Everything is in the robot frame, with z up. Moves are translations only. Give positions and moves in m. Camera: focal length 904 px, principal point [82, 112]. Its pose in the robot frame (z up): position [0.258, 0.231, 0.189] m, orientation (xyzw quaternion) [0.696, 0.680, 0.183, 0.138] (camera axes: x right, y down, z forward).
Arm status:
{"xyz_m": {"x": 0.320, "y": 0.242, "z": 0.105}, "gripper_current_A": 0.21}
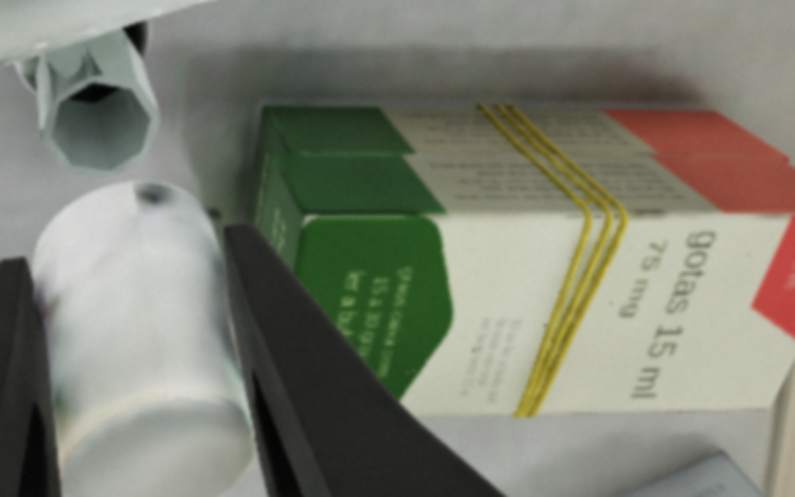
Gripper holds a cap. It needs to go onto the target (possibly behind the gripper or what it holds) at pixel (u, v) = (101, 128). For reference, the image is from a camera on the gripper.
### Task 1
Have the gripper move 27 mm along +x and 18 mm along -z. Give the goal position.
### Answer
{"x": 0.347, "y": 0.242, "z": 0.087}

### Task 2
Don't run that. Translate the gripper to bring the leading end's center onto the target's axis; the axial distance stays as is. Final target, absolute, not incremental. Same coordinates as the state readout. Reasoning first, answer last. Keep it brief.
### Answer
Now at {"x": 0.320, "y": 0.242, "z": 0.105}
Move by {"x": -0.002, "y": 0.000, "z": 0.000}
x: 0.320 - 0.002 = 0.318
y: 0.242 + 0.000 = 0.242
z: 0.105 + 0.000 = 0.105
Final answer: {"x": 0.318, "y": 0.242, "z": 0.105}
